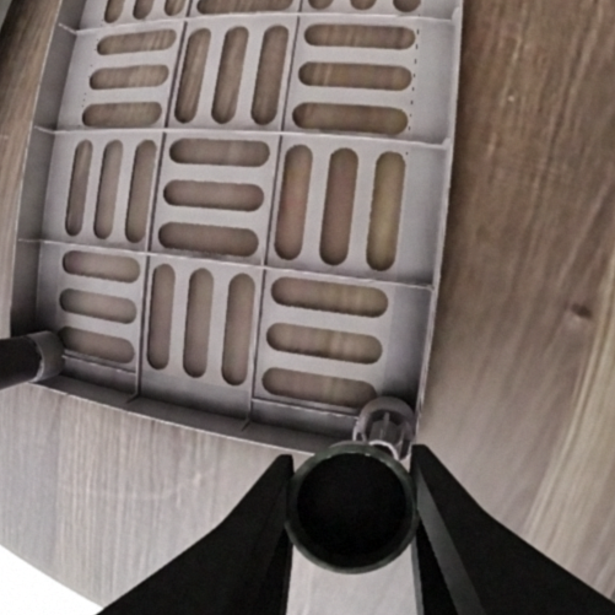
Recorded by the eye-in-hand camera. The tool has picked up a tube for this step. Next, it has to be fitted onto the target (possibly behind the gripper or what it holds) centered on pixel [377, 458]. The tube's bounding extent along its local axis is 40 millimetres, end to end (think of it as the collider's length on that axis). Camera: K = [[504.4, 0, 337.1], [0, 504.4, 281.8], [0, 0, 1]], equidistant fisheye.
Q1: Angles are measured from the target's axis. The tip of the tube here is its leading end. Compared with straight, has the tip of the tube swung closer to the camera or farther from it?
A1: farther

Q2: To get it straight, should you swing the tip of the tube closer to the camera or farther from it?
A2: closer

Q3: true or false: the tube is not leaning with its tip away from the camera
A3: false

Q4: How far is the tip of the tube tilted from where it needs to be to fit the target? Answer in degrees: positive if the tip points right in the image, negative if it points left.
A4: -4°

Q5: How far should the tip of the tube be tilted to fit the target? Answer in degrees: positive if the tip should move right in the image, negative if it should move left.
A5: +4°

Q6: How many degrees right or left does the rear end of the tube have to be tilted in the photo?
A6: 4° left.

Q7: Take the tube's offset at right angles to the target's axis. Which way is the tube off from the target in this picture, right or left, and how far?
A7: Left, 5.7 mm

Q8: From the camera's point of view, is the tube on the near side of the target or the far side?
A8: The near side.

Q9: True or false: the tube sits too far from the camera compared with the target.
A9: False
